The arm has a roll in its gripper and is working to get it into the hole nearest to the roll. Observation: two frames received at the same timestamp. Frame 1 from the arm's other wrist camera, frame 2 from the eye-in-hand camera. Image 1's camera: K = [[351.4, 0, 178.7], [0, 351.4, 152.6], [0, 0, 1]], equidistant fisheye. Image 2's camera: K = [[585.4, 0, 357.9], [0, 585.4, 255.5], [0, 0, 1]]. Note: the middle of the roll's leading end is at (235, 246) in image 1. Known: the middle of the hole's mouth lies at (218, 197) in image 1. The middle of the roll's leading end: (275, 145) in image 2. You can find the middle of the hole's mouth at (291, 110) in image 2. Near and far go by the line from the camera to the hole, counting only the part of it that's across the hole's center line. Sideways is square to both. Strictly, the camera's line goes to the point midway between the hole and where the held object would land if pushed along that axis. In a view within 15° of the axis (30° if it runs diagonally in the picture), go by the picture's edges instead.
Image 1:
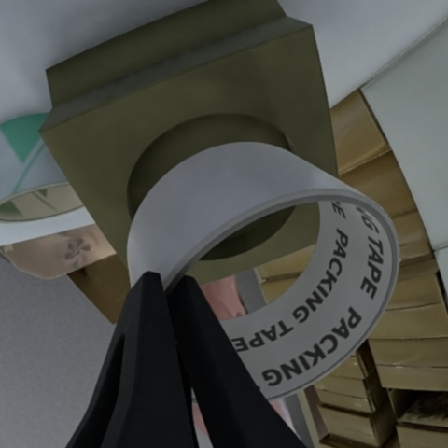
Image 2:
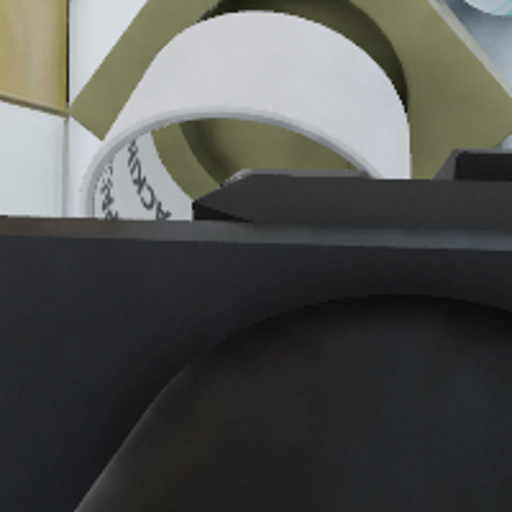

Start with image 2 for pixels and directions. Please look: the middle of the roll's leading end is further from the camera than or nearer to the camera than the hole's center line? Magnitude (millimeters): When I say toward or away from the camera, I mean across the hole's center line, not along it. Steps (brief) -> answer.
Image 2: leading end at (275, 145), hole at (291, 110)
Image 1: leading end at (235, 246), hole at (218, 197)
Let g be the gap along the axis, d the offset away from image 2's camera, and s the offset to the right in image 2
s ≈ 0.4 mm
In image 2 it looks 11.7 mm out along the axis: 0.33 g + 0.94 d = 11.7
In image 1 it looks 20.2 mm out along the axis: 0.62 g - 0.25 d - 0.75 s = 20.2
Solving: g = 33.4 mm, d = 0.7 mm
Answer: 0.7 mm further
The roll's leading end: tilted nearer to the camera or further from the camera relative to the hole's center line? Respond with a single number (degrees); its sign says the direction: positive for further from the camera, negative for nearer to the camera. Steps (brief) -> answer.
If it were straight, the roll would be seen about 23° from end-on
It's seen about 36° from end-on
Its tail end leans 36 - 23 = 13° further from the camera, so its leading end points nearer to the camera
Answer: -13
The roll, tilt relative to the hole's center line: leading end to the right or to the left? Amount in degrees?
7° left
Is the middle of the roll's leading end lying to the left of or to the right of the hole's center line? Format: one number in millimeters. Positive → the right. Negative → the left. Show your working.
Leading end at (275, 145), hole at (291, 110)
Gap along the axis ≈ 33.6 mm
Pushed straight in, it lands at (291, 112)
Its miss has a component of 1.1 px to the right
Scale that way ≈ 2.85 px/mm
Offset = 1.1 / 2.85 = 0.4 mm
Answer: 0.4
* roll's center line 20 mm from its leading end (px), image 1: (254, 274)
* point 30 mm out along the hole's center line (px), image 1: (232, 241)
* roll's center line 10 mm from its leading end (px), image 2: (270, 164)
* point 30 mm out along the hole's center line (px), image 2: (277, 138)
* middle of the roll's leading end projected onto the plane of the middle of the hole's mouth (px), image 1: (218, 196)
